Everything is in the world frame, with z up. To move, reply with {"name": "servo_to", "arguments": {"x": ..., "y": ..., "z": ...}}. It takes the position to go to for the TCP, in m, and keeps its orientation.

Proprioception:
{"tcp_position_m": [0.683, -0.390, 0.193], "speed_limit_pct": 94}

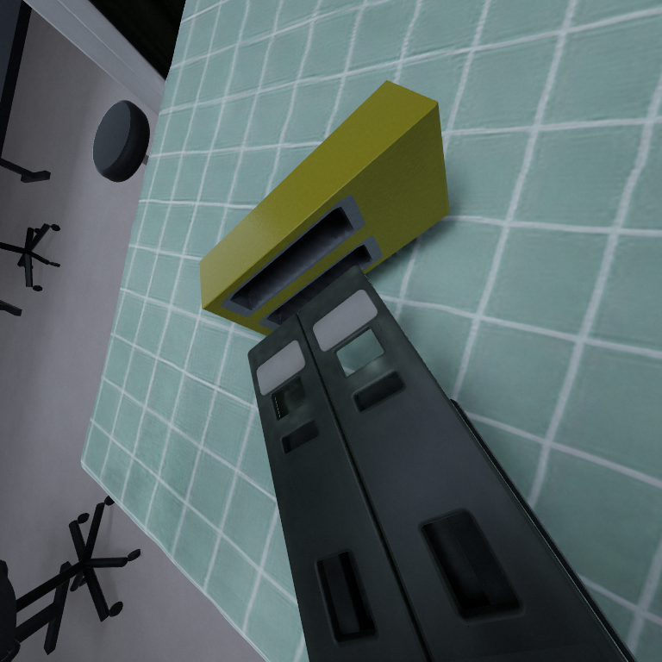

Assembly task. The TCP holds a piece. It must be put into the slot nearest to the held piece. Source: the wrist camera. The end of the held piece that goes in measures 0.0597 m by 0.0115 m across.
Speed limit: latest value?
94%
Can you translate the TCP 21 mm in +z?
{"name": "servo_to", "arguments": {"x": 0.683, "y": -0.390, "z": 0.214}}
